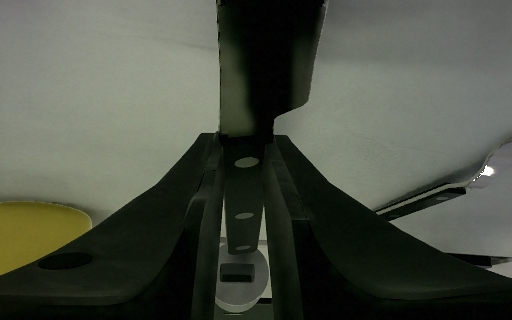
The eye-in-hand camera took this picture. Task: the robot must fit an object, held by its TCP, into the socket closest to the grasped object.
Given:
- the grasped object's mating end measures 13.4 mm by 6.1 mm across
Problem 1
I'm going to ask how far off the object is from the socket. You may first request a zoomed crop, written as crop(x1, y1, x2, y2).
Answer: crop(200, 200, 300, 300)
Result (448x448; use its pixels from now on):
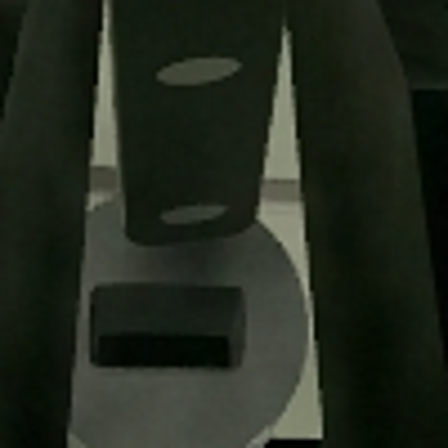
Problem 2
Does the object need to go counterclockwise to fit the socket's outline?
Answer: No
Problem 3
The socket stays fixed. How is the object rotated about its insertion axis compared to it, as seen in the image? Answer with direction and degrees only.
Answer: counterclockwise 9 degrees
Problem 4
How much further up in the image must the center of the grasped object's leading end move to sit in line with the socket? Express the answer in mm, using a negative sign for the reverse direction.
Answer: -10.6
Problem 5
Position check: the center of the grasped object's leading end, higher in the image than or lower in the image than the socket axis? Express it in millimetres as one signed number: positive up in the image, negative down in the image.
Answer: 10.6
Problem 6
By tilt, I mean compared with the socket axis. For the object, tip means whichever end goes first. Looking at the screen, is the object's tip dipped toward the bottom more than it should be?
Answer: Yes
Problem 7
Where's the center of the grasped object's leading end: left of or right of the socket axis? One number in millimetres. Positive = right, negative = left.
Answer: 1.9
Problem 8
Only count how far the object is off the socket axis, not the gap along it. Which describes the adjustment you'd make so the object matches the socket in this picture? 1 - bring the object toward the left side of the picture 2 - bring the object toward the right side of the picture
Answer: 1
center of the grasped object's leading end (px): (187, 218)
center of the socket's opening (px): (167, 326)
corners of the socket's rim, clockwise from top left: (90, 282), (246, 285), (245, 370), (87, 367)
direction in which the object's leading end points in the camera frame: [-0.04, 0.40, 0.91]
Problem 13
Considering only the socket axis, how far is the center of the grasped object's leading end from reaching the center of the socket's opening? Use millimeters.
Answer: Can't tell exactly from nearly end-on: probably 0 to 20 mm. A look from the side would settle it.
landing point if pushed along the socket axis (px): (187, 220)
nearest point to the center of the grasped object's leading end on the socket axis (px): (167, 324)
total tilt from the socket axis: 3°
